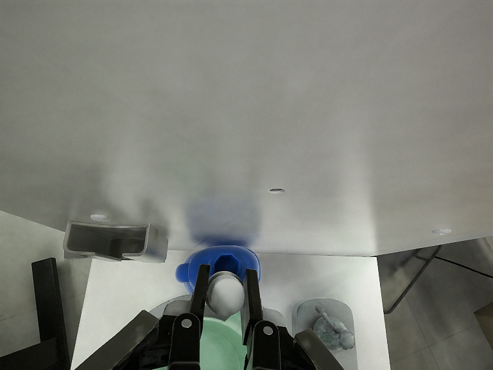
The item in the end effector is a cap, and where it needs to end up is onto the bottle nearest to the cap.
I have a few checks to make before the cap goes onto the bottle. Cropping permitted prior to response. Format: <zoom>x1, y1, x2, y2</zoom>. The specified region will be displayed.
<zoom>160, 200, 310, 350</zoom>
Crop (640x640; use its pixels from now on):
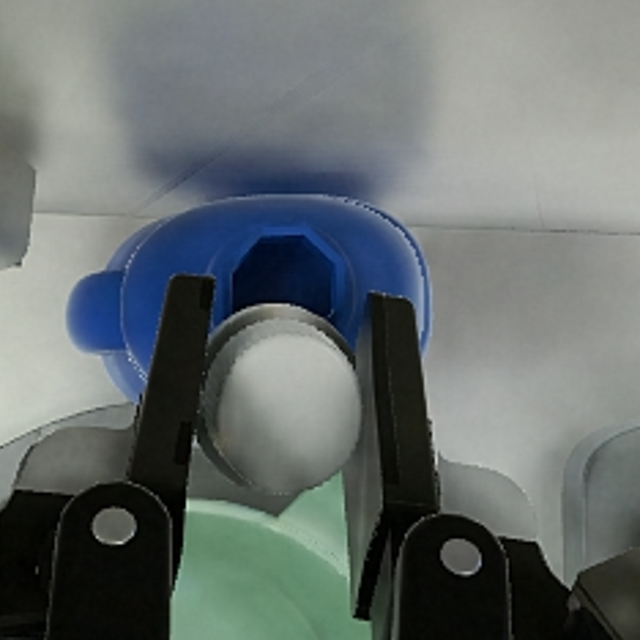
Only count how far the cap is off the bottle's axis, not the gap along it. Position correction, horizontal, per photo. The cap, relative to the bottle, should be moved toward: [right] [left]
Right
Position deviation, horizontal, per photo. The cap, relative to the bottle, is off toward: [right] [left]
Left
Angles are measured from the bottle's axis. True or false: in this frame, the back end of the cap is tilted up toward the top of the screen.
False
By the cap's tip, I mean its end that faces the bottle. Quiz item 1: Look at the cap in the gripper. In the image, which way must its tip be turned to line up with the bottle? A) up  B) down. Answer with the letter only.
B
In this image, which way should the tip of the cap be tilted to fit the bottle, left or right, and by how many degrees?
Right, 4 degrees
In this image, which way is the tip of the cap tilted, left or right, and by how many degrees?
Left, 4 degrees
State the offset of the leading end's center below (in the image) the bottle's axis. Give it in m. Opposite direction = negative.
+0.015
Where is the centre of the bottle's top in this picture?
x=284, y=289
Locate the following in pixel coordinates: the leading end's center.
x=272, y=393
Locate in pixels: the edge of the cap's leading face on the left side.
x=185, y=394
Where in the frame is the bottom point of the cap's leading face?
x=270, y=487
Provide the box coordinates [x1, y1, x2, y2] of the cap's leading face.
[187, 303, 356, 486]
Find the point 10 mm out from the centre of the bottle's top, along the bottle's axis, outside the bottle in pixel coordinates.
x=286, y=285
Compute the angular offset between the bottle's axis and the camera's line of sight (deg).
3
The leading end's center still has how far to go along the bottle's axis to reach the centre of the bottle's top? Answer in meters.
Can't tell exactly from nearly end-on: about 0.000 to 0.006 m. A side view would settle it.
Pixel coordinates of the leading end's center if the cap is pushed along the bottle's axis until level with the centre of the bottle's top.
x=272, y=393
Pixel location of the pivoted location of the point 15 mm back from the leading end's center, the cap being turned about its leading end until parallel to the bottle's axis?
x=275, y=396
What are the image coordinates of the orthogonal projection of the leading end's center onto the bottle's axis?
x=285, y=288
